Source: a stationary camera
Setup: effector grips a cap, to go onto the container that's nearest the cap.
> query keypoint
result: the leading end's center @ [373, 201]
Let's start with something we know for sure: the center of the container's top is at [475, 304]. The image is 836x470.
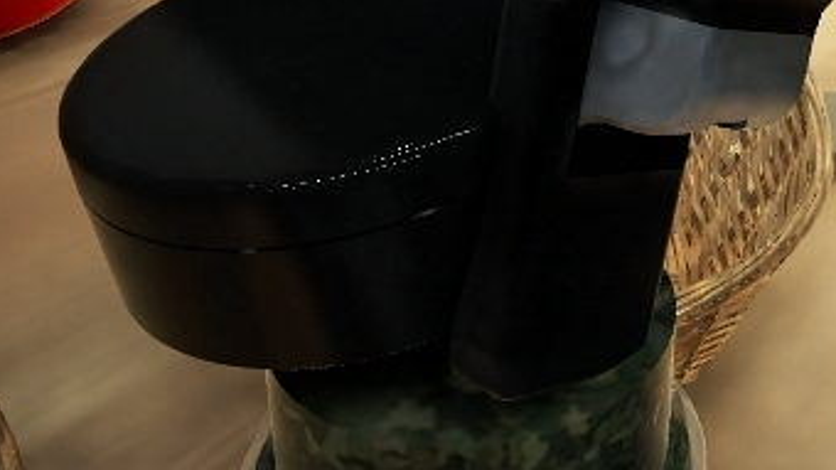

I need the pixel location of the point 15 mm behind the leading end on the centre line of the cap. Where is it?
[340, 79]
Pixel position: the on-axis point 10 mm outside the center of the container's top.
[474, 223]
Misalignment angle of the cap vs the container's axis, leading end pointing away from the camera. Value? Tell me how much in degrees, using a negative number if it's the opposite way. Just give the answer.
1.6
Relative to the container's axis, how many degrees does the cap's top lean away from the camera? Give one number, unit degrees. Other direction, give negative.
-1.6
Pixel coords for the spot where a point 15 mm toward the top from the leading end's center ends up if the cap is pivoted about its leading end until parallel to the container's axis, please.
[365, 74]
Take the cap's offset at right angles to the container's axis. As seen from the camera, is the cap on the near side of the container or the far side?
far
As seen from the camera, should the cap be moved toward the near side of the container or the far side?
near
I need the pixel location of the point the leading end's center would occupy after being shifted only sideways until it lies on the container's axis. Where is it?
[474, 243]
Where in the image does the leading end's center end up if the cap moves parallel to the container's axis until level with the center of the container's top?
[376, 261]
